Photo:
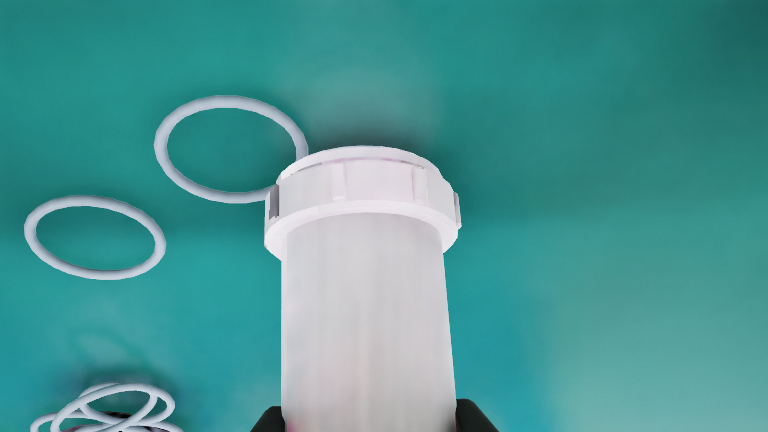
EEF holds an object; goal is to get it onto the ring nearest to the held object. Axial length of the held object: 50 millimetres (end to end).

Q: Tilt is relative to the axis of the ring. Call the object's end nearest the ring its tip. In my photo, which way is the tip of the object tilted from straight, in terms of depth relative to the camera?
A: Toward the camera
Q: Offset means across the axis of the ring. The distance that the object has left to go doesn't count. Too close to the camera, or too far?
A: Too far.
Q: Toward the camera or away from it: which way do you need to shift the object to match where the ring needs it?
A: Toward
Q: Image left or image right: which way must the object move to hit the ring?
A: Image left
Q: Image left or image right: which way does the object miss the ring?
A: Image right
